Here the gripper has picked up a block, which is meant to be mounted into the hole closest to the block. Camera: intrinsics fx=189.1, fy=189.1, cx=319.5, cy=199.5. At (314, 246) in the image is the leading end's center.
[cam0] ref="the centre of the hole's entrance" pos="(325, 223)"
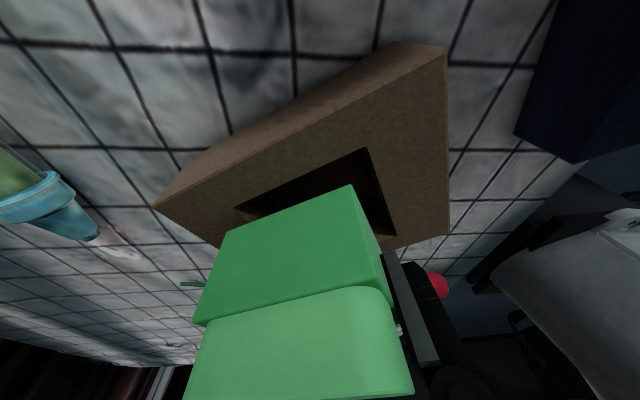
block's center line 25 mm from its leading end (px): (315, 295)
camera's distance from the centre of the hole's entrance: 10.4 cm
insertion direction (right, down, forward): [-0.07, -0.67, 0.74]
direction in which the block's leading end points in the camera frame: [-0.05, -0.67, 0.74]
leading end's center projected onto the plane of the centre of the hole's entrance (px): (313, 232)
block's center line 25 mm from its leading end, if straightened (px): (317, 294)

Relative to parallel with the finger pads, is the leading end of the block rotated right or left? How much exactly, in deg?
0°

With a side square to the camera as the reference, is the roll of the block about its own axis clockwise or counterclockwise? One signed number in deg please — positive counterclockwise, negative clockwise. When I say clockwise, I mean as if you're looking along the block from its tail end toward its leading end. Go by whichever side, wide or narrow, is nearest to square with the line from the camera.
+25

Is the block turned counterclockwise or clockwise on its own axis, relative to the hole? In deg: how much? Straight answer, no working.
1° clockwise

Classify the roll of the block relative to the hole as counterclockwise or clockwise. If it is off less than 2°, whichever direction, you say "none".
none

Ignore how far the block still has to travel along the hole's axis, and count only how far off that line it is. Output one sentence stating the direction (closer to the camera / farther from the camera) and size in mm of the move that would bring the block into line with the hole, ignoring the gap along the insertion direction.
Move it 6.8 mm closer to the camera.

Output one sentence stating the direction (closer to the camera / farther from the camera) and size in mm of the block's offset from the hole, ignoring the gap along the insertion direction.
The block is 6.8 mm farther from the camera.
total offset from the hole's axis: 9.7 mm
